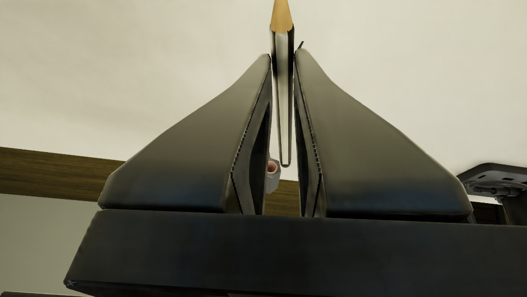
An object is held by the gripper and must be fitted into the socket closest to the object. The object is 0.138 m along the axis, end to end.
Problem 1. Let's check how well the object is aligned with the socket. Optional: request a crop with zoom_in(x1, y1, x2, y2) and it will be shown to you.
zoom_in(240, 110, 340, 210)
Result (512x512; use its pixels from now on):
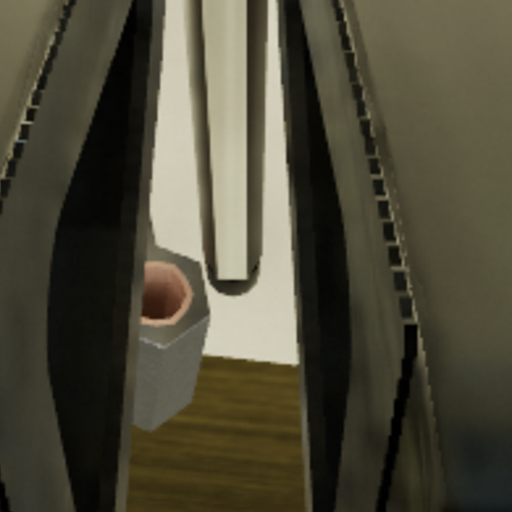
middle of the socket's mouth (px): (155, 293)
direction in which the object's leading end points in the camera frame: [0.08, 0.40, 0.91]
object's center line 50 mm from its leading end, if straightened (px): (283, 64)
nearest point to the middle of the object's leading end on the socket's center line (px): (156, 286)
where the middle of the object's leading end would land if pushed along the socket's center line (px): (231, 280)
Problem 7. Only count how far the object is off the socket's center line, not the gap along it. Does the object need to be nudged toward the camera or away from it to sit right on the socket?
Toward it
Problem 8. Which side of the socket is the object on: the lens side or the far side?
the far side
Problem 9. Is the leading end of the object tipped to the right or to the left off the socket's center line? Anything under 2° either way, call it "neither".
right
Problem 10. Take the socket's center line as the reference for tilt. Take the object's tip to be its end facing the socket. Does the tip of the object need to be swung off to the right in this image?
No.
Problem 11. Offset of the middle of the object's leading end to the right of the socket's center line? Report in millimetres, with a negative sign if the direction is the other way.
10
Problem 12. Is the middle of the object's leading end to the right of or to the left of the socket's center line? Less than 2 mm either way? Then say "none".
right
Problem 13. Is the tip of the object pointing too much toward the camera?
No
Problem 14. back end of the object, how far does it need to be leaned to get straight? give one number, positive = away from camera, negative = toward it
+7°
